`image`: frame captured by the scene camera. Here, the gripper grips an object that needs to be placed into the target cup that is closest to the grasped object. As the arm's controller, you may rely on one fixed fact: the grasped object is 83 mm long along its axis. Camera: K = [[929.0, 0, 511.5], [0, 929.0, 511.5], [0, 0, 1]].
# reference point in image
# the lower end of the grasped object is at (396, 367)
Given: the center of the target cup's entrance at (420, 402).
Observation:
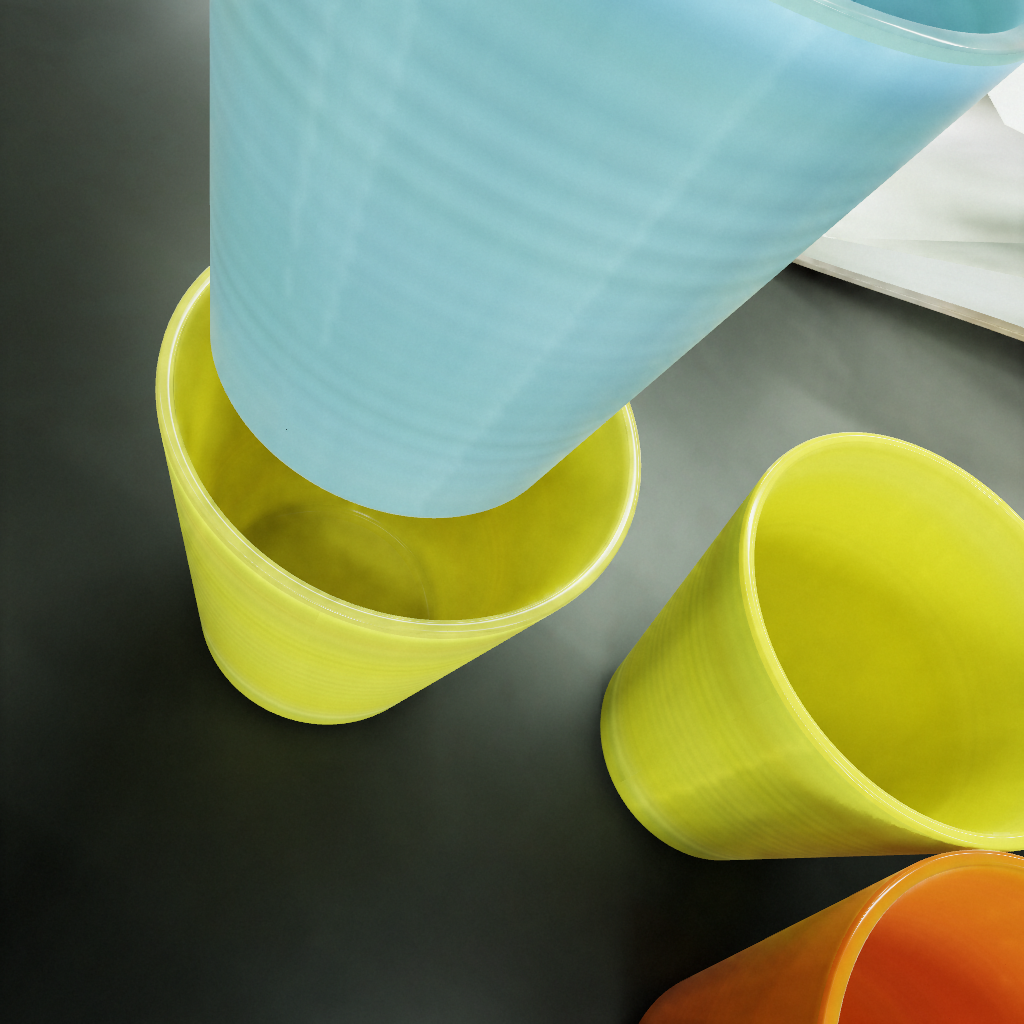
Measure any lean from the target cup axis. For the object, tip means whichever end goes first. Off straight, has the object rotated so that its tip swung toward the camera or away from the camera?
Toward the camera
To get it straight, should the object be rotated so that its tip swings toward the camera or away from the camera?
Away from the camera
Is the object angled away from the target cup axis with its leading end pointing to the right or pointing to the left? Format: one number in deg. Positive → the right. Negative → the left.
-2.2
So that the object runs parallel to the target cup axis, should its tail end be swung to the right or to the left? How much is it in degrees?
2.2° left
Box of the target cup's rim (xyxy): [176, 225, 629, 616]
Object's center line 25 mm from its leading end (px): (454, 246)
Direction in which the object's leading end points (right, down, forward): [-0.40, 0.52, 0.76]
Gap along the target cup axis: 5 mm
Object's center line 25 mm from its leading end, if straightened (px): (443, 251)
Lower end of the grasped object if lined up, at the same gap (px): (429, 382)
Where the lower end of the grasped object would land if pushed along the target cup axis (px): (387, 387)
